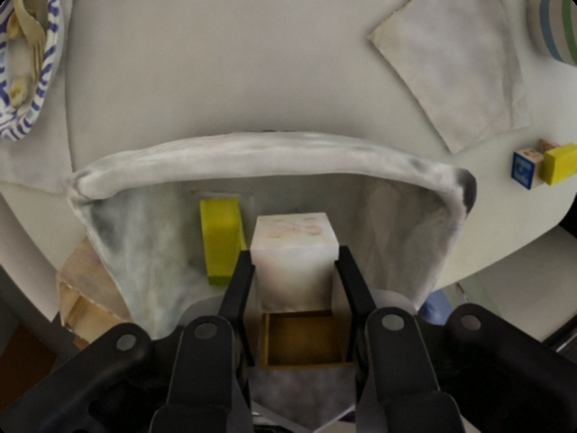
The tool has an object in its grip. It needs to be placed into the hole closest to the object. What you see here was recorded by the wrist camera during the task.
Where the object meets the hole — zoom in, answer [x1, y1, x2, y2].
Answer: [230, 200, 450, 420]
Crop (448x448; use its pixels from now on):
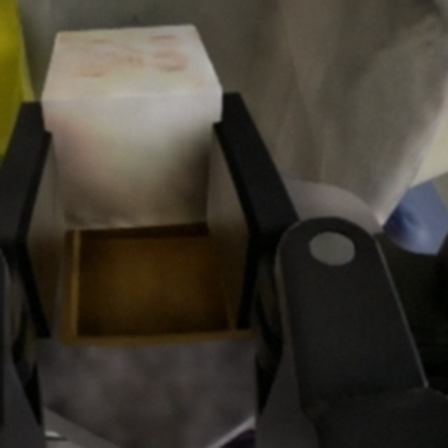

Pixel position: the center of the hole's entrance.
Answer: (155, 261)

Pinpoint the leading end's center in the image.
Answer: (134, 181)

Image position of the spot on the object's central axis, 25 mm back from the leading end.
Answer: (129, 73)

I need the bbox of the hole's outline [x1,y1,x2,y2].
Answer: [70, 195, 250, 336]

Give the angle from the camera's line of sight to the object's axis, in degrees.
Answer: 51 degrees

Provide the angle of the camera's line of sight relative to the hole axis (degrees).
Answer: 31 degrees

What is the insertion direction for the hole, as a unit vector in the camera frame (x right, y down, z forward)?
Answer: [0.00, 0.84, 0.54]

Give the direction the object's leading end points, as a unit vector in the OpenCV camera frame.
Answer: [0.05, 0.93, 0.37]

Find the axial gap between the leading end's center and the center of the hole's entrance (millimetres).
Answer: 12 mm

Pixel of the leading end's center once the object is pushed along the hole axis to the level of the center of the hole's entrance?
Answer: (133, 214)

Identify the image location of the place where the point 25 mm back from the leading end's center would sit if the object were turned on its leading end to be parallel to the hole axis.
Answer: (137, 87)

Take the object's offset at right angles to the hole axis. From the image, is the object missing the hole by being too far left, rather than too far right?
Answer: Yes

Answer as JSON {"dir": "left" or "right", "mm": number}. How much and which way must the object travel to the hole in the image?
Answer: {"dir": "right", "mm": 6}

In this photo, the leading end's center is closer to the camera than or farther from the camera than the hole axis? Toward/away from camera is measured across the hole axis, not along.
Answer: Farther

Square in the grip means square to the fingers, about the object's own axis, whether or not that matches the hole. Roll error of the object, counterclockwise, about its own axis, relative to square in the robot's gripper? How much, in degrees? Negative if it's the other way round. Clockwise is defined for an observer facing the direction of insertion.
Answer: 0

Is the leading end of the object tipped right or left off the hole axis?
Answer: Right

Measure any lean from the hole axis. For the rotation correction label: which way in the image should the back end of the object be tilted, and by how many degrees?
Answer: Right, 4°

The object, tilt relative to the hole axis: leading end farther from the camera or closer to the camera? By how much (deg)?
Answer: Closer, 11 degrees

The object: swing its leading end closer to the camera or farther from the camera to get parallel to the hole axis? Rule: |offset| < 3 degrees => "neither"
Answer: Farther

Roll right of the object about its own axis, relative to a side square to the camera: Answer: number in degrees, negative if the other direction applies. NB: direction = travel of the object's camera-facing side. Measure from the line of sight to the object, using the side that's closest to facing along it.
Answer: 1
